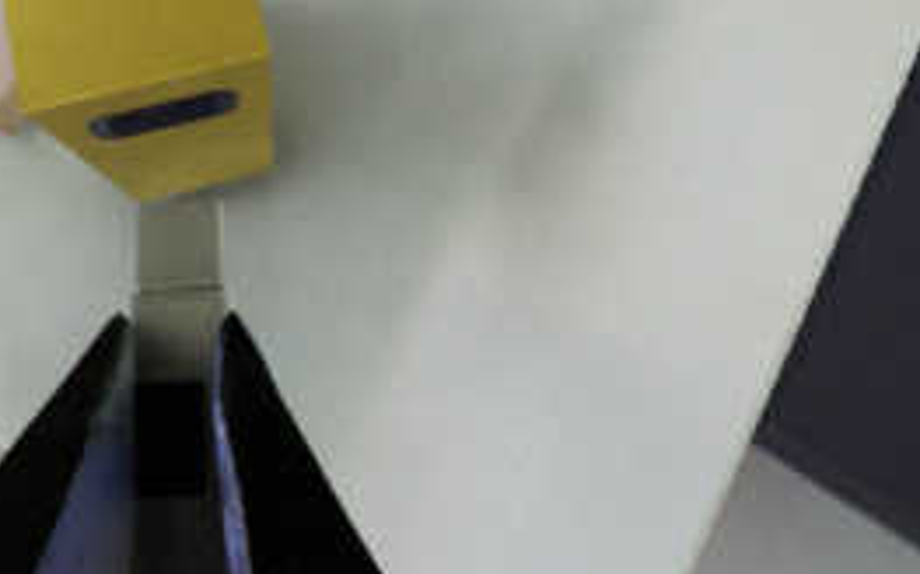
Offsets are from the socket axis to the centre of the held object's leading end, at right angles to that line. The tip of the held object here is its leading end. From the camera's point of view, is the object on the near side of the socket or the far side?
The far side.
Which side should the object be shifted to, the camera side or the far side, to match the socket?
The camera side, 5.1 mm.
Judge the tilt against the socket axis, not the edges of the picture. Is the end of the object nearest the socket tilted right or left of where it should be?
right
